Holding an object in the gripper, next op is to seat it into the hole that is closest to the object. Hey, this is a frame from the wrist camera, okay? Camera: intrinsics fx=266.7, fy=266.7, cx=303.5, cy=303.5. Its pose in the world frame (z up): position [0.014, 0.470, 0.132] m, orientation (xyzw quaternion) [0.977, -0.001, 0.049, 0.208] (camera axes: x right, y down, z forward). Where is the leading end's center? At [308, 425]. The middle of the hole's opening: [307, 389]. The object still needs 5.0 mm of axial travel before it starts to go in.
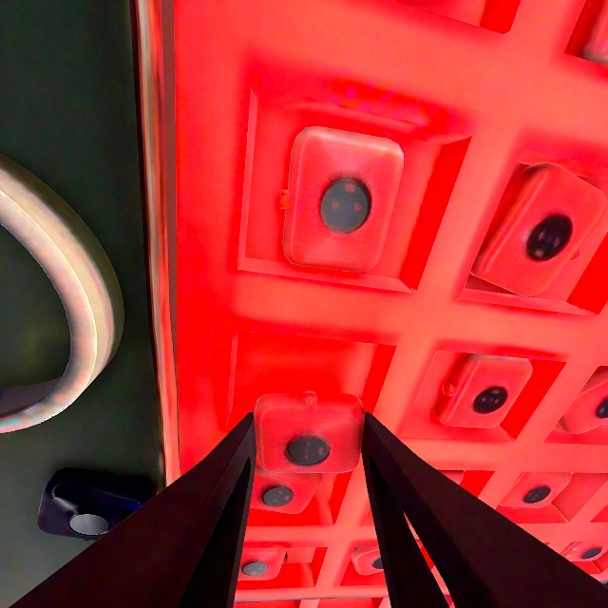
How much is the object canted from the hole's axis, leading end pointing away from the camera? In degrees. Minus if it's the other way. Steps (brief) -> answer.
Leading end at [308, 425]
10 mm back along its center line: [309, 447]
If it were straight, that would be at [311, 447]
The difference has a component of 1.0 px closer to the camera
At about 1.87 px/mm, that's 1.0 / 1.87 = 0.5 mm
Its back end leans asin(0.5 / 10) = 3° that way, so its leading end points farther from the camera
Answer: +3
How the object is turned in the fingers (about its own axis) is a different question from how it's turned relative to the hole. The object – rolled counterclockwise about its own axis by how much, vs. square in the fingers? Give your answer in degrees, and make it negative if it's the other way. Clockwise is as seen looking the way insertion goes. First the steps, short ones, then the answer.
Across its leading end, its midline runs from [257, 425] to [359, 426]
Square in the fingers, that would run from [257, 425] to [359, 425]
So it's rolled about 1° clockwise
Answer: -1
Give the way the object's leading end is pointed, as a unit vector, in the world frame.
[0.10, -0.04, -0.99]
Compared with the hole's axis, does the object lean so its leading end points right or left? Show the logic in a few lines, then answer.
Leading end at [308, 425]
10 mm back along its center line: [309, 447]
If it were straight, that would be at [311, 447]
The difference has a component of 2.5 px left
At about 2.73 px/mm, that's 2.5 / 2.73 = 0.9 mm
Its back end leans asin(0.9 / 10) = 5° that way, so its leading end points right
Answer: right
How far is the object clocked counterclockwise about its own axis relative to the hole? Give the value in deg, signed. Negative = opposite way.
+9
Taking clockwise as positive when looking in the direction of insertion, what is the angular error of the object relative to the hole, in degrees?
-9°
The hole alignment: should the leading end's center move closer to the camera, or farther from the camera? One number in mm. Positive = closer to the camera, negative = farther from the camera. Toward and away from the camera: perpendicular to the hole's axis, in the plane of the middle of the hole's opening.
+14.1
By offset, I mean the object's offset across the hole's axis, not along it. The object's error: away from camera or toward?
Away from the camera.
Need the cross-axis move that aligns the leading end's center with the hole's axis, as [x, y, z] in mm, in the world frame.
[-0.2, 14.1, 0.0]
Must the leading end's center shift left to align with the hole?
no
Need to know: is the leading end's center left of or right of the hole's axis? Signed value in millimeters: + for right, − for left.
-1.6
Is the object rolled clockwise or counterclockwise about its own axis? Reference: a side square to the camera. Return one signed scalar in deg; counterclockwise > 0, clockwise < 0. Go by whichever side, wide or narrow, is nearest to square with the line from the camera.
-2
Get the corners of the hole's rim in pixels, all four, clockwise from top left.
[232, 329], [397, 345], [365, 435], [225, 429]
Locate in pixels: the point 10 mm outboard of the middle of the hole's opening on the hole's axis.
[310, 408]
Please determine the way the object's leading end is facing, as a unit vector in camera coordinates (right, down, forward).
[0.00, -0.37, 0.93]
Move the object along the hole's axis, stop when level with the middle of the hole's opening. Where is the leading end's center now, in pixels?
[307, 415]
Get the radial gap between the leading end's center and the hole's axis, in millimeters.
14.2
